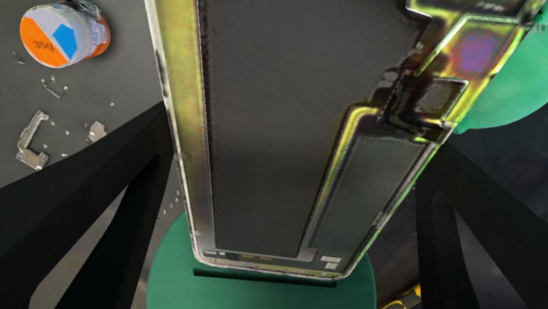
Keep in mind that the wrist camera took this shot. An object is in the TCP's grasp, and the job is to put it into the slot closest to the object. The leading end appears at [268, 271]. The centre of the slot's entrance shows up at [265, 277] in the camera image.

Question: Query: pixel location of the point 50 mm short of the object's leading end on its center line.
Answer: [282, 224]

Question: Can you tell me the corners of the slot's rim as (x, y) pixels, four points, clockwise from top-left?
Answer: [193, 267], [336, 279], [336, 288], [191, 275]

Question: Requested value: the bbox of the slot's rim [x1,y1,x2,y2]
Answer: [191, 267, 336, 288]

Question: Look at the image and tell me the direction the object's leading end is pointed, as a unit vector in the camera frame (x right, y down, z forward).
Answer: [-0.12, 0.64, 0.76]

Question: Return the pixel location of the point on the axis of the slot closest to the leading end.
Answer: [267, 272]

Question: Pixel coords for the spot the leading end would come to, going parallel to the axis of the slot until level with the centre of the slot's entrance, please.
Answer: [266, 276]

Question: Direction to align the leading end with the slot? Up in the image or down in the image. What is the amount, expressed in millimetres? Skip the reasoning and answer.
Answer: Down, 0.5 mm

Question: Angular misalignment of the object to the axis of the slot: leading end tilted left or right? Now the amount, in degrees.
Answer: 0 deg

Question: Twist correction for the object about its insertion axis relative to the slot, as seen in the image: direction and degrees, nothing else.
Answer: counterclockwise 2°

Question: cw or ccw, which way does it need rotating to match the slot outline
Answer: ccw

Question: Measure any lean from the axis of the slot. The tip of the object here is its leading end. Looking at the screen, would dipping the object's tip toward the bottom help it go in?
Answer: No

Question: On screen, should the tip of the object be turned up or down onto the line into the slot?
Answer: up
